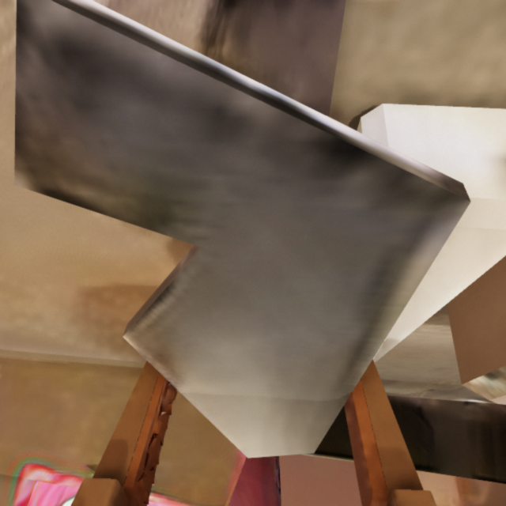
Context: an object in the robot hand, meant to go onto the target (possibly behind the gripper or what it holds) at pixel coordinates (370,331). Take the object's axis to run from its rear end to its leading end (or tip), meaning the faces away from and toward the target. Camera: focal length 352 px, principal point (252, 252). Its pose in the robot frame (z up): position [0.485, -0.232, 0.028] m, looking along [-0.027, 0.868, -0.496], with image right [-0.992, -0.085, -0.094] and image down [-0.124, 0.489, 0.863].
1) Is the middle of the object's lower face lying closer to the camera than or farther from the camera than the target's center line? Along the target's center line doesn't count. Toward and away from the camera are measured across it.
Closer

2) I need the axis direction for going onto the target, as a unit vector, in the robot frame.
[0.00, 0.00, -1.00]

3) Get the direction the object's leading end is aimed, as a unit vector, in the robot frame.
[-0.01, 0.15, -0.99]

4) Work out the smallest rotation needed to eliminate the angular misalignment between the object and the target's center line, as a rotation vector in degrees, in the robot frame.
[-9, 0, 0]

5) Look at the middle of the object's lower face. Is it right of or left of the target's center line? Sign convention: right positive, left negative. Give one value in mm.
-37.7

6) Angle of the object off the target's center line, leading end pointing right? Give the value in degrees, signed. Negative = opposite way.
-2

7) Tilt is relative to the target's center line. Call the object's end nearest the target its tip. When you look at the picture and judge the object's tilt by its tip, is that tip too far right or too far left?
The tip is too far left.

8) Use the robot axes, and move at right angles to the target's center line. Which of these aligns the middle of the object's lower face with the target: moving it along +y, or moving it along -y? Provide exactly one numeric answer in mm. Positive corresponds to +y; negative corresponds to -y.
+8.3

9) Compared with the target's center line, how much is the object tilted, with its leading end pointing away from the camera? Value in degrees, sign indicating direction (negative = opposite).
+9

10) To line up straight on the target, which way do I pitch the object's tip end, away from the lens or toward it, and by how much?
Toward the lens, 9°
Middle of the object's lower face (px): (251, 390)
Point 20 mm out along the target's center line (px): (374, 391)
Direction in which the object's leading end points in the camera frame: [0.09, -0.78, 0.62]
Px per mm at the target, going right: 2.9
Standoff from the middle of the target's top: 25.4 mm
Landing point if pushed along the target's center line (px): (258, 309)
